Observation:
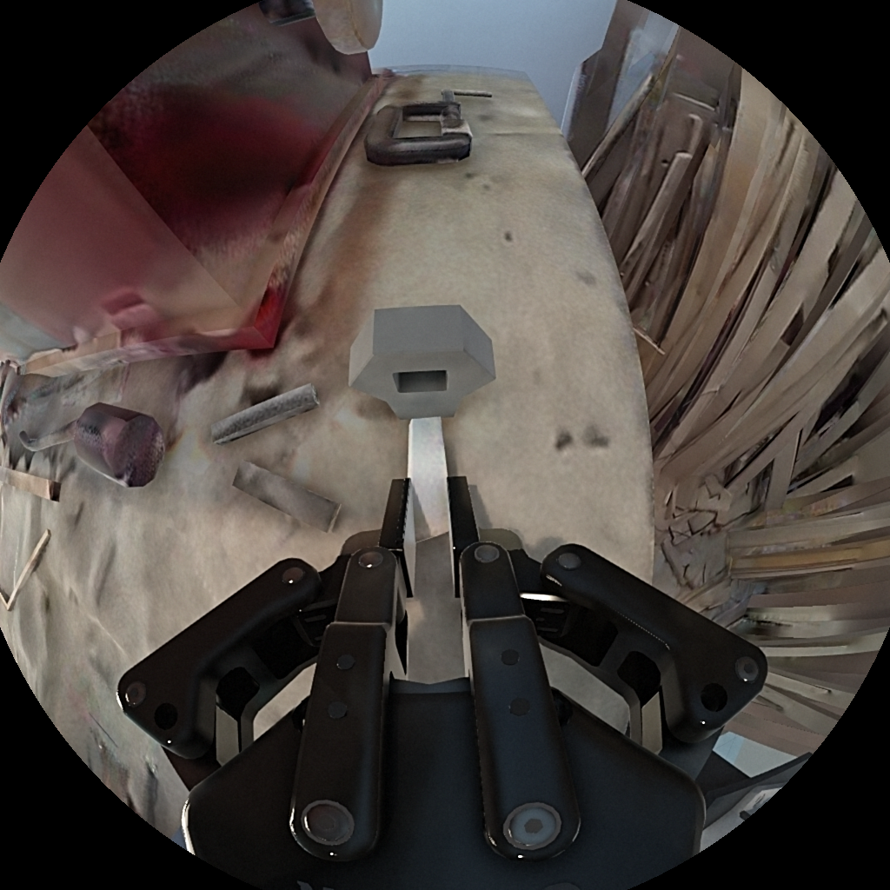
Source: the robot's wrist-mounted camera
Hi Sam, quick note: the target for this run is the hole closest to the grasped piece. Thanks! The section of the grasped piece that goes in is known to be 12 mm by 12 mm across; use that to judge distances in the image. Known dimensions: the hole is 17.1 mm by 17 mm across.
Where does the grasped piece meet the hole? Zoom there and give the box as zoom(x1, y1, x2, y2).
zoom(330, 340, 530, 540)
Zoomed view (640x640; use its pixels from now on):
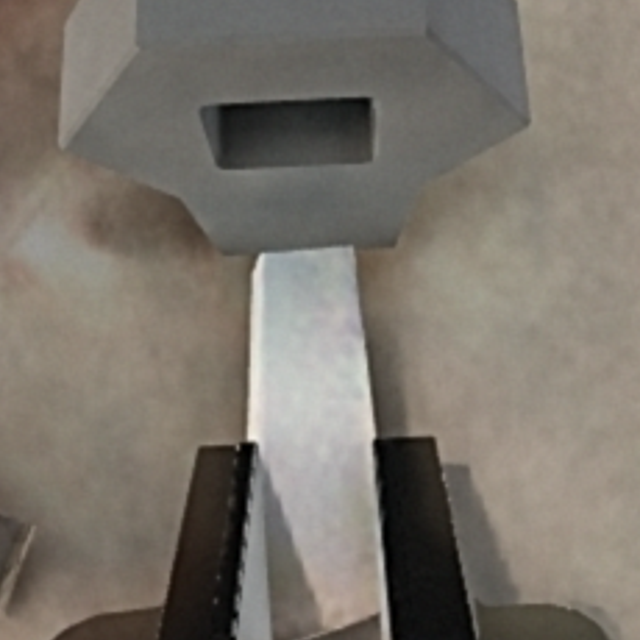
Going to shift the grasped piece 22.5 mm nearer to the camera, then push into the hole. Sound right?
Not yet. Turn the grasped piece 10° anticlockwise, as seen from its back end. Then make that move, and guide it straight in.
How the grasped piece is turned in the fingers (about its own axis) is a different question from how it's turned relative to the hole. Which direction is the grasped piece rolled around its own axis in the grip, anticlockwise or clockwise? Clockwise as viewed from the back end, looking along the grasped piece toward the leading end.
Clockwise
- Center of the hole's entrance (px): [292, 135]
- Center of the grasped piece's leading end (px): [301, 256]
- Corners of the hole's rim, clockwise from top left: [195, 105], [381, 96], [376, 163], [217, 170]
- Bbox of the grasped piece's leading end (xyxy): [251, 243, 355, 269]
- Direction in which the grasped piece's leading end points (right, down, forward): [-0.06, -0.98, 0.17]
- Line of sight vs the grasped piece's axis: 76°
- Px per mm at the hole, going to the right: 10.1
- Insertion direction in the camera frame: [-0.05, -0.98, 0.20]
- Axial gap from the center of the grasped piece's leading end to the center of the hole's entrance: 6.0 mm
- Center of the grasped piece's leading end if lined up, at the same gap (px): [294, 192]
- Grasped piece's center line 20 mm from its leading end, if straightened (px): [308, 425]
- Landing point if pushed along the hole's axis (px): [299, 208]
